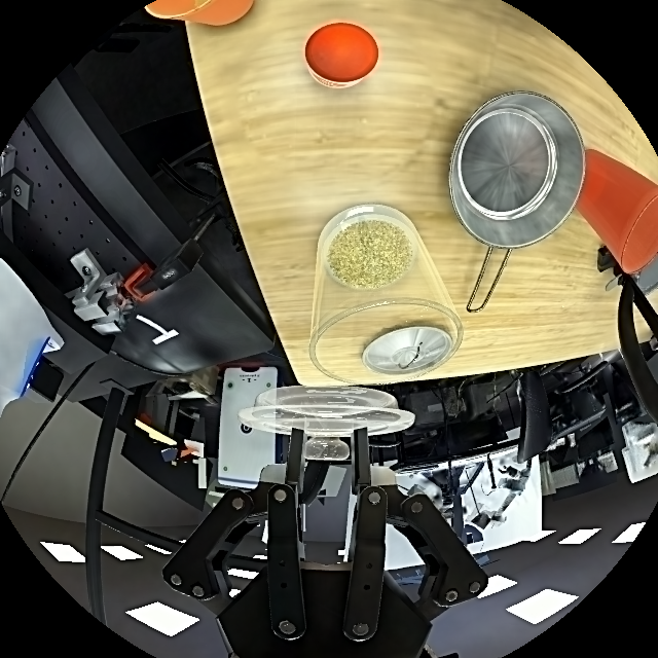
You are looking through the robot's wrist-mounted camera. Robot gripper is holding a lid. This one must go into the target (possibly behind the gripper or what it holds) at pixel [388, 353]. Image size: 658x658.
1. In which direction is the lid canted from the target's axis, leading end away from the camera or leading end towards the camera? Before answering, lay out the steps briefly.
If it were straight, the lid would be seen about 70° from end-on
It's seen about 78° from end-on
Its back end leans 78 - 70 = 8° away from the camera, so its leading end points towards the camera
Answer: Towards
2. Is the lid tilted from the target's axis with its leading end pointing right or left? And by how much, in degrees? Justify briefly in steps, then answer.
Leading end at [326, 402]
30 mm back along its center line: [325, 458]
If it were straight, that would be at [326, 457]
The difference has a component of 2.4 px left
At about 1.95 px/mm, that's 2.4 / 1.95 = 1.2 mm
Its back end leans asin(1.2 / 30) = 2° that way, so its leading end points right
Answer: Right, 2°
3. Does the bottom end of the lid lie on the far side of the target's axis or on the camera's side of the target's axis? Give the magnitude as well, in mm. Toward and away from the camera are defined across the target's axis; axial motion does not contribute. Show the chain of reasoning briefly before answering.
Leading end at [326, 402], target at [388, 353]
Gap along the axis ≈ 22.6 mm
Pushed straight in, it lands at [326, 366]
Its miss has a component of 7.9 px away from the camera
Scale that way ≈ 0.86 px/mm
Offset = 7.9 / 0.86 = 9.2 mm
Answer: Far side, 9.2 mm
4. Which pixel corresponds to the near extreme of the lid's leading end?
[313, 383]
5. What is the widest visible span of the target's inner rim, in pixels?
145 px
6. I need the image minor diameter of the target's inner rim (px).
76 px
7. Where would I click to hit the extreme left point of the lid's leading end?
[261, 401]
